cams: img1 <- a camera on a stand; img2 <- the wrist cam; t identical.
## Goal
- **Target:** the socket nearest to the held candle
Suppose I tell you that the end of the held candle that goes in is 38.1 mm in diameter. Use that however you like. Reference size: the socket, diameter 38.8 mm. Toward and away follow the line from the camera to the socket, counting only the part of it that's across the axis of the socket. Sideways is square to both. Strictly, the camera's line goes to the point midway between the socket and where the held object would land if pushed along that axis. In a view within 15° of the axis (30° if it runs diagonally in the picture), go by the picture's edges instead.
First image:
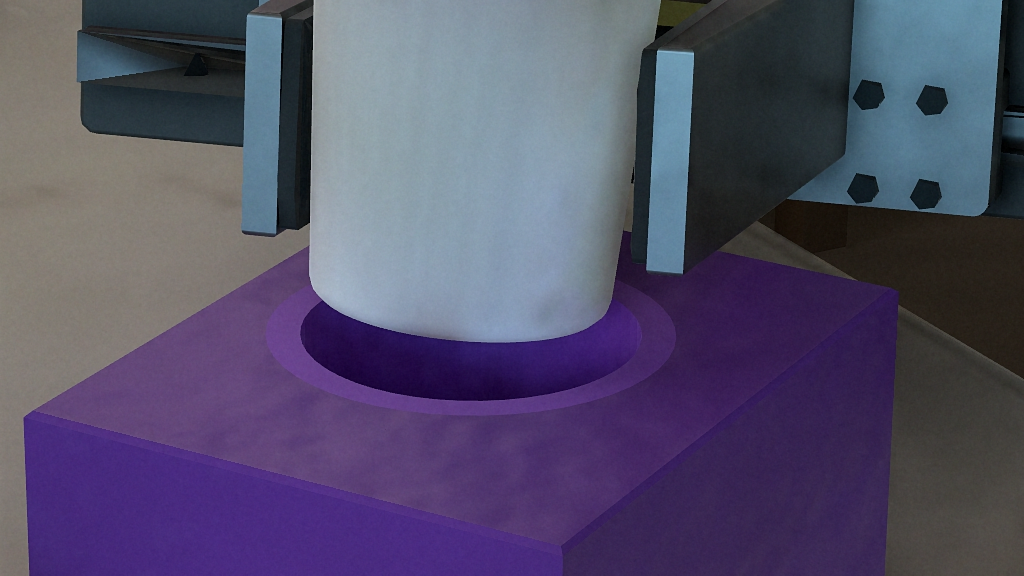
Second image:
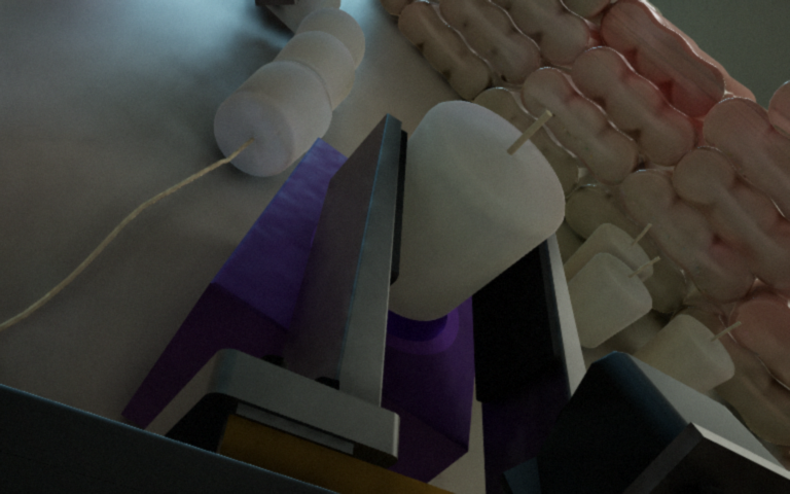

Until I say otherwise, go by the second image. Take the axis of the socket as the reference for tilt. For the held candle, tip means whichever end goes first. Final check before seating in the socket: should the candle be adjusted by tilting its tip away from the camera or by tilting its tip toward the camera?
It should be adjusted by tilting its tip 8° toward the camera.
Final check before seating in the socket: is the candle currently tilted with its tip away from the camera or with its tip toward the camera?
It is tilted with its tip 8° away from the camera.
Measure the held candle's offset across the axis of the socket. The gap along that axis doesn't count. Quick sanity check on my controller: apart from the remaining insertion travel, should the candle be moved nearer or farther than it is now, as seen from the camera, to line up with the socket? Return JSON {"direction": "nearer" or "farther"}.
{"direction": "nearer"}
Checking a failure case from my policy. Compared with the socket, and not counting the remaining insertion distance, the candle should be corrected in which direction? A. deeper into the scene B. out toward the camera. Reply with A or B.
B
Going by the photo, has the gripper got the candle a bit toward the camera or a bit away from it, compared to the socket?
A bit away from the camera, 1.9 mm.
